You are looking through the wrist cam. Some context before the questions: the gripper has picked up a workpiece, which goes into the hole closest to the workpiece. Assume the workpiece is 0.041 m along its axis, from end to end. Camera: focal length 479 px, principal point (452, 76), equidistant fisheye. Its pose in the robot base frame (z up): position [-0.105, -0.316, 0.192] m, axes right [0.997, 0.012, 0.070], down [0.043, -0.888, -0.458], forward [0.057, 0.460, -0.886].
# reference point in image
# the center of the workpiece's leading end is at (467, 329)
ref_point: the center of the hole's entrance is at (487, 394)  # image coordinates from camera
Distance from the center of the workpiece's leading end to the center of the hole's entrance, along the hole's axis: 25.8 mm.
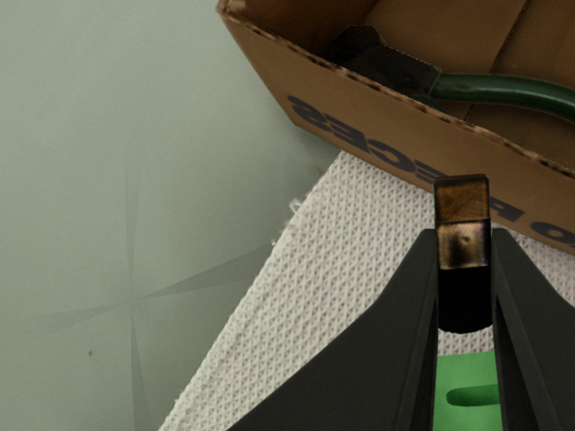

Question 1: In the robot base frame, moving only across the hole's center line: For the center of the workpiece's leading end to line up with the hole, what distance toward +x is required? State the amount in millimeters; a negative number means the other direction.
6
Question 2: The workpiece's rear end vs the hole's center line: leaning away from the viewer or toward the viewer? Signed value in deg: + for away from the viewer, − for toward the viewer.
-0.4
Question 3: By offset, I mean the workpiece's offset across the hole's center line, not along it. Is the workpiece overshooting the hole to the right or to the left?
left
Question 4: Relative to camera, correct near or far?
Far
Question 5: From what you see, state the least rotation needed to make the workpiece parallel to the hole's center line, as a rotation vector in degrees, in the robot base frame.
[0, 1, -1]
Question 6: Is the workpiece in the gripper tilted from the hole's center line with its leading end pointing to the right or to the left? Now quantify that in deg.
1.4° right
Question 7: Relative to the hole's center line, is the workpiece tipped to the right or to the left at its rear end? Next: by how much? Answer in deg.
1.4° left
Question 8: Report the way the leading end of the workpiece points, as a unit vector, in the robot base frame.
[0.09, -0.82, -0.57]
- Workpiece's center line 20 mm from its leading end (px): (464, 261)
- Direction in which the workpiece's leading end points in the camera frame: [0.04, 0.99, 0.14]
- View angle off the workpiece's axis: 51.9°
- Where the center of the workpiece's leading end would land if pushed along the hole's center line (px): (467, 399)
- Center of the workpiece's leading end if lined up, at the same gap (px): (489, 324)
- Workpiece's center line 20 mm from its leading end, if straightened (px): (466, 261)
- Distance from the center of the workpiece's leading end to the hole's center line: 6 mm
